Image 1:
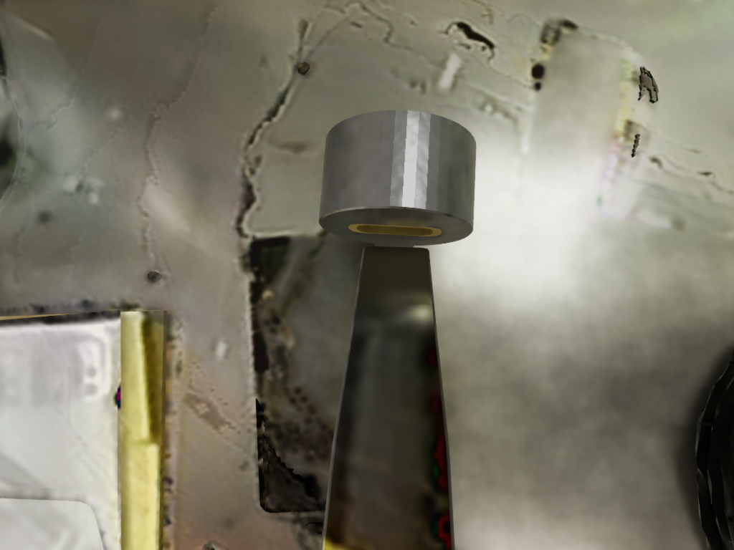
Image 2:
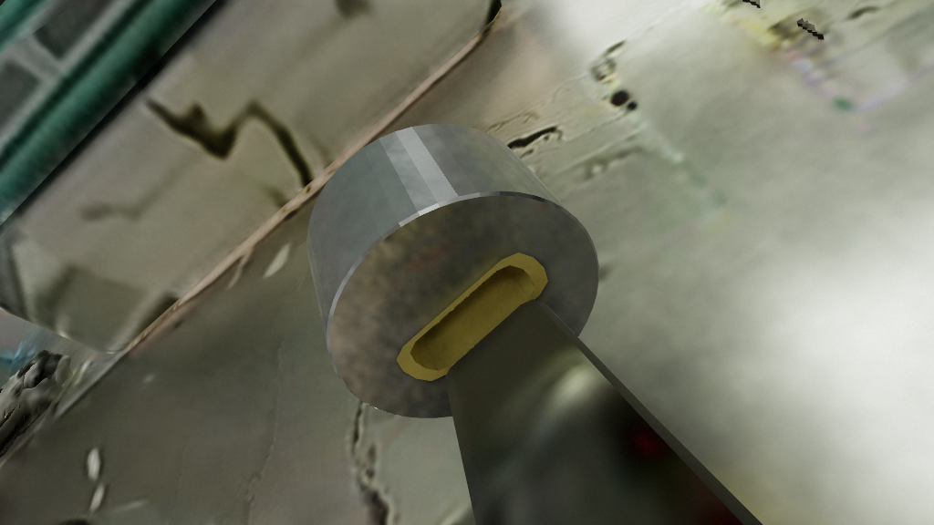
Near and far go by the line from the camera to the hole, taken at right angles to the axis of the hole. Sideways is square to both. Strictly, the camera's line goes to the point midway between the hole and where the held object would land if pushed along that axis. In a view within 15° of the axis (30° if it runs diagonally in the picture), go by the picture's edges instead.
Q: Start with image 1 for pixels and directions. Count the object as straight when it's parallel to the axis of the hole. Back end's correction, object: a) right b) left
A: b

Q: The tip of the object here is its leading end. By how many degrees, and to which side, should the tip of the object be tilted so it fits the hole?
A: 2° to the right

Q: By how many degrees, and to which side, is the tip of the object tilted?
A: 2° to the left

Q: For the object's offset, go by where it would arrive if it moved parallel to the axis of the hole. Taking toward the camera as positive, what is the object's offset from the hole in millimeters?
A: -4 mm

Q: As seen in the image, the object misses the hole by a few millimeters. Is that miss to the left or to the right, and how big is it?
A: To the right, 1 mm

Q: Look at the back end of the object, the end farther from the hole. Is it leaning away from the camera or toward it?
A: Toward it

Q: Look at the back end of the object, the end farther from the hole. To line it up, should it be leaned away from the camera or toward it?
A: Away
